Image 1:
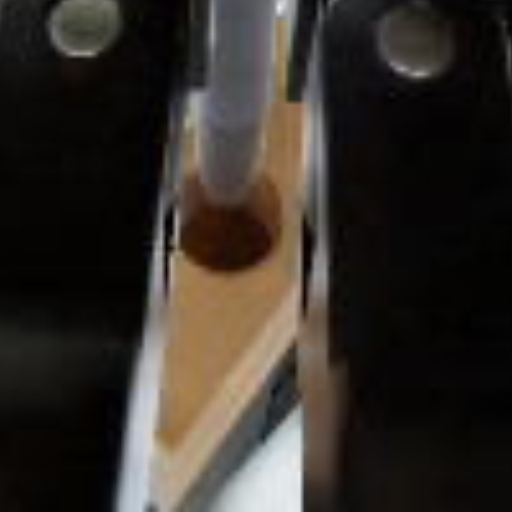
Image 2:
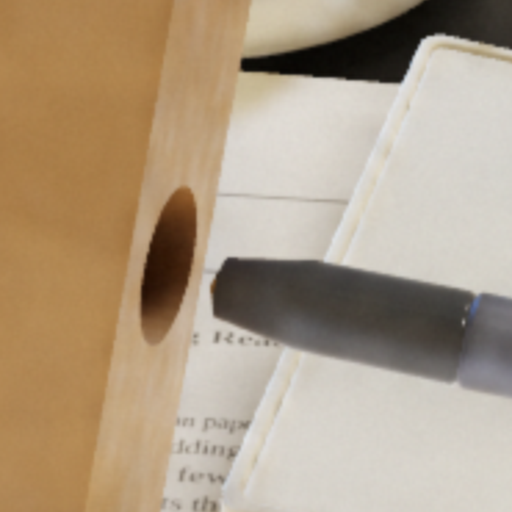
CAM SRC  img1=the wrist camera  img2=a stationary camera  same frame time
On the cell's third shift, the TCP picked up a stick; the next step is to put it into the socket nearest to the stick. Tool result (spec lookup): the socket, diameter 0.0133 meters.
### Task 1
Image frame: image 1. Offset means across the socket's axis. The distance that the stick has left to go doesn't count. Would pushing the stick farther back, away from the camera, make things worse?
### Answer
Yes
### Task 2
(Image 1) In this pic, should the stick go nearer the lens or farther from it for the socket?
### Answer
Nearer
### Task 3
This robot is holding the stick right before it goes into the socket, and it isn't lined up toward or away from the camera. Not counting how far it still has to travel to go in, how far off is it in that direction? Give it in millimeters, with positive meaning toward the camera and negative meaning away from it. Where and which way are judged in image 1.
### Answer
-1.5 mm
